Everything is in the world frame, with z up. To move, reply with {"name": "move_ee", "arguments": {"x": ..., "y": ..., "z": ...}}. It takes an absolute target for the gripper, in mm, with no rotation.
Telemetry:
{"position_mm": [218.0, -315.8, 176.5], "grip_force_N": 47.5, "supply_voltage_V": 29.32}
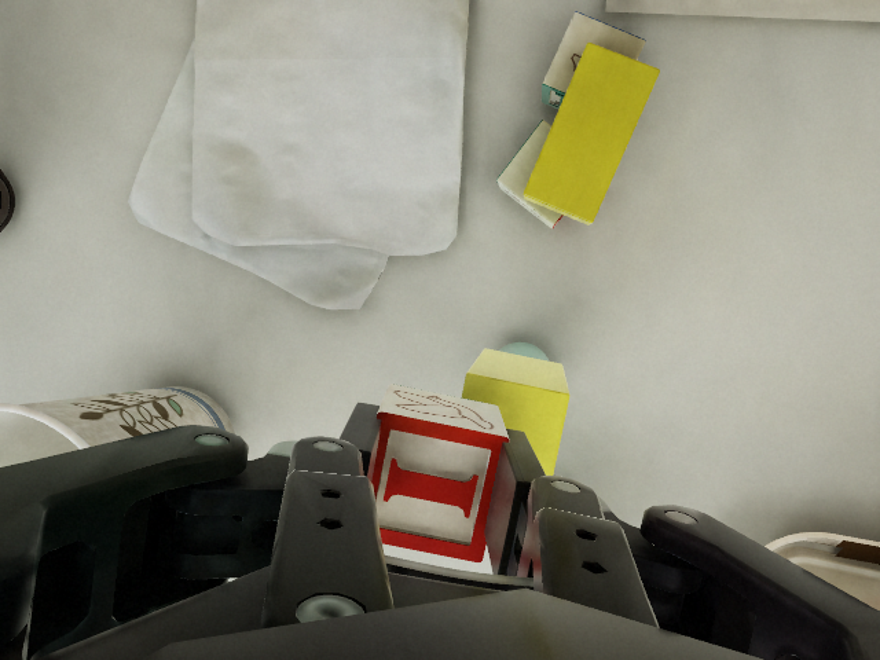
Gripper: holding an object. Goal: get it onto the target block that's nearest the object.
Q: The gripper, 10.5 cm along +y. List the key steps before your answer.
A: Now at [218.0, -315.8, 176.5]
Move by [0.0, 105.0, 0.0]
x: 218.0 + 0.0 = 218.0
y: -315.8 + 105.0 = -210.8
z: 176.5 + 0.0 = 176.5
Answer: {"name": "move_ee", "arguments": {"x": 218.0, "y": -210.8, "z": 176.5}}
